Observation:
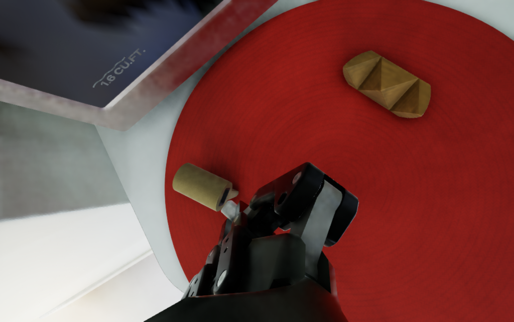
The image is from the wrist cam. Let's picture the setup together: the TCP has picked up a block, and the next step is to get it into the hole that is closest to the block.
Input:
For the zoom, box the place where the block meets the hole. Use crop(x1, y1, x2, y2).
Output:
crop(180, 150, 280, 250)
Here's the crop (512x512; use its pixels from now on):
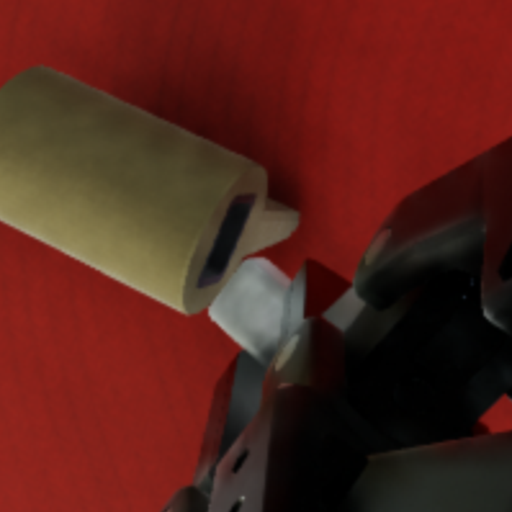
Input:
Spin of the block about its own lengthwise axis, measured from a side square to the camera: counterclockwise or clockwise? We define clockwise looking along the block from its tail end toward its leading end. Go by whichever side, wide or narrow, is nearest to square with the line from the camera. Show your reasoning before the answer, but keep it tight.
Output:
Across its leading end, its midline runs from [212, 311] to [255, 254]
Square to the camera, that would run from [209, 311] to [258, 255]
So it's rolled about 17° counterclockwise
Final answer: counterclockwise
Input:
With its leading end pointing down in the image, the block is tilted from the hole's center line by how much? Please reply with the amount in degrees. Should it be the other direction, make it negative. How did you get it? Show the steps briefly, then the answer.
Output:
Leading end at [233, 283]
10 mm back along its center line: [277, 322]
If it were straight, that would be at [286, 309]
The difference has a component of 15.6 px down in the image
At about 6.31 px/mm, that's 15.6 / 6.31 = 2.5 mm
Its tail end leans asin(2.5 / 10) = 14° that way, so its leading end points up in the image
Final answer: -14
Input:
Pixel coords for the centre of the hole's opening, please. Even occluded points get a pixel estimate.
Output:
[227, 240]
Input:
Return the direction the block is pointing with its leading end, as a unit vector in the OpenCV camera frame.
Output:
[-0.76, -0.58, 0.30]
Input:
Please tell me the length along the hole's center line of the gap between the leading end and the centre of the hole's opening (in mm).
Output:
4.6
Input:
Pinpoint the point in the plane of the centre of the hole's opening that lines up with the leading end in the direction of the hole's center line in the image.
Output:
[210, 271]
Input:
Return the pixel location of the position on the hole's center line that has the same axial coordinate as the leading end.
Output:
[250, 251]
